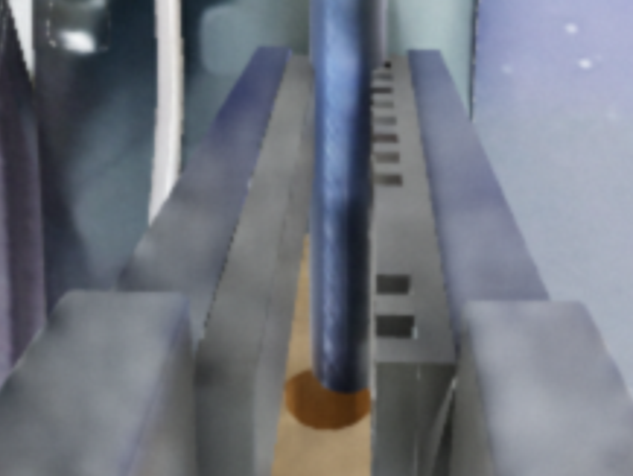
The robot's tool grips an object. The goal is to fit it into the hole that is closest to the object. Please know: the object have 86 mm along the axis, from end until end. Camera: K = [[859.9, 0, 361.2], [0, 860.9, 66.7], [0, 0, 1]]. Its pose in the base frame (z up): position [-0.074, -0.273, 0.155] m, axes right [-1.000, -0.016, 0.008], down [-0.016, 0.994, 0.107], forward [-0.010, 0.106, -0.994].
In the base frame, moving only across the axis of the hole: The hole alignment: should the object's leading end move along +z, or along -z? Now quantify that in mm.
+z, 4.7 mm

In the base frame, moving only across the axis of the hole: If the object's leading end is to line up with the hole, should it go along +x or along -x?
+x

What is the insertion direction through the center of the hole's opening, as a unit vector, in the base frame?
[0.00, 1.00, 0.00]

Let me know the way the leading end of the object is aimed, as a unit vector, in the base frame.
[0.00, 1.00, -0.06]

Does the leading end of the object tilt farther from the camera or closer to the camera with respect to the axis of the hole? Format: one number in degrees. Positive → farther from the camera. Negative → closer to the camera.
+4

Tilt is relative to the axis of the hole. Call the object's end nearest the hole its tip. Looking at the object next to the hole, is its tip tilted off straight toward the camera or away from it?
Its tip is tilted off away from the camera.

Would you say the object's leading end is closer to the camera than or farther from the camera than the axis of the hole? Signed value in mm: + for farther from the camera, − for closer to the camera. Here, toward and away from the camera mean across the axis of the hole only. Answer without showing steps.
+4.7

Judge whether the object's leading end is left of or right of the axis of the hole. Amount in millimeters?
right, 1.8 mm

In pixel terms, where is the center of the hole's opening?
(329, 396)

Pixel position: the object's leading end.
(346, 368)

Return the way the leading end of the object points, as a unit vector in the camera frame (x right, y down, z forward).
[-0.01, 0.99, 0.17]

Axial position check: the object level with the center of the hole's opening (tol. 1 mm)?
yes

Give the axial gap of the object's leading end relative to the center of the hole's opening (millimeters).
0.8 mm

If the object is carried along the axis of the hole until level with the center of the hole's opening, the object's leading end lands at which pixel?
(346, 375)

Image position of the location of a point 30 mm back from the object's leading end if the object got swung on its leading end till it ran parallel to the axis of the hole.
(350, 101)

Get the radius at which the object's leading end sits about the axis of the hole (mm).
5.0 mm

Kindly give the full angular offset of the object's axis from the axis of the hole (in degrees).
4 degrees
